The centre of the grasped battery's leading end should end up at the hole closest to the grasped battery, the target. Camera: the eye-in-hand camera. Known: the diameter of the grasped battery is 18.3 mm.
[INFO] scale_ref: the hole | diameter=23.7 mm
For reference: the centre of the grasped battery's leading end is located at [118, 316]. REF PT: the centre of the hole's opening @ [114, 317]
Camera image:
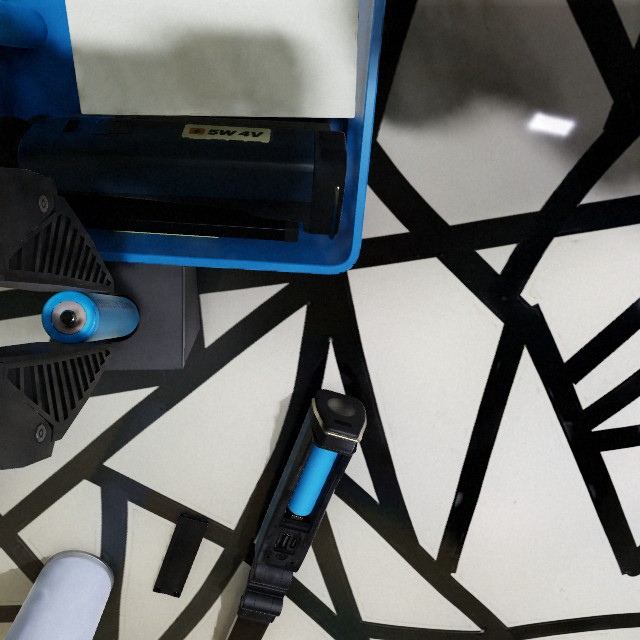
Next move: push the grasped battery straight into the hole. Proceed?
No. Swing the grasped battery's rear end 6° to the right, pivoting on its leading end. Move the grasped battery 3.9 mm to the left. Then push it straight in.
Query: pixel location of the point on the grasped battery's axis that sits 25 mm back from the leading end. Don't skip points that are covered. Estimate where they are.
[103, 316]
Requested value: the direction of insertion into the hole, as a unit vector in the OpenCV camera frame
[-0.21, 0.00, 0.98]
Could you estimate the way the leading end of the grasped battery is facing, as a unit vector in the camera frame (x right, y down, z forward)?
[-0.10, -0.01, 0.99]
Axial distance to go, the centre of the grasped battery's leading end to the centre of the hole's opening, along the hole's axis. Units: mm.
Unclear when looking along the axis: roughly 8 to 38 mm. A look from the side would settle it.
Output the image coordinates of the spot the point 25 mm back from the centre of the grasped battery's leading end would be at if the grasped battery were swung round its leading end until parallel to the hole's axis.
[109, 316]
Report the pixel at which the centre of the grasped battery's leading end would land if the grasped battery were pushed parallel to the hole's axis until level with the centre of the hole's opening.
[123, 316]
